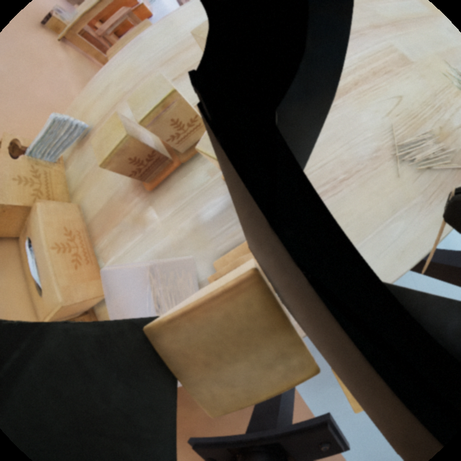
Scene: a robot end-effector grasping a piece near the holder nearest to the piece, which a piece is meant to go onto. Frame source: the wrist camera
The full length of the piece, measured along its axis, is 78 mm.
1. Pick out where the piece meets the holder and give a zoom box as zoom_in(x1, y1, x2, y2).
zoom_in(140, 220, 330, 410)
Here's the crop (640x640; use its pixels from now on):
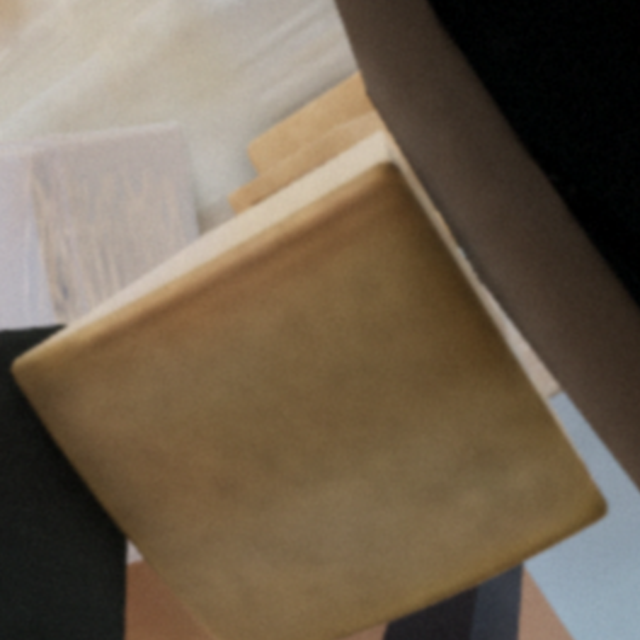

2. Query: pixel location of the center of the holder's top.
(318, 224)

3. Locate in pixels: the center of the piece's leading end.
(347, 275)

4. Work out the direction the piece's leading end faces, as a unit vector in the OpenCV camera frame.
[0.10, 0.10, 0.99]

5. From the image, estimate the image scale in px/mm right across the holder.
4.6

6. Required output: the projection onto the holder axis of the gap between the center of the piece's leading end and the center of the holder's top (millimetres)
11

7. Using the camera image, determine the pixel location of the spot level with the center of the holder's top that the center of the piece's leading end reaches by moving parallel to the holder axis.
(359, 259)

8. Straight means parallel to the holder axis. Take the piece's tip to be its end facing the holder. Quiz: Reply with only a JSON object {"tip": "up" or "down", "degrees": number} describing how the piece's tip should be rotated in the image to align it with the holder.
{"tip": "up", "degrees": 5}

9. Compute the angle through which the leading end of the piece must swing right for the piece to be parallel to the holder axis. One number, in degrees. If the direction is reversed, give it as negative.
11

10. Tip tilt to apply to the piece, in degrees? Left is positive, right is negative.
-11°

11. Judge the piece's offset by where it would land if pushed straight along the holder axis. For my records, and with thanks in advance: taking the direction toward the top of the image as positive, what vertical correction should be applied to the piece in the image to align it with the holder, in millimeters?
+7 mm

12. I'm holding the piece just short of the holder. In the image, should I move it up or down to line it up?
up
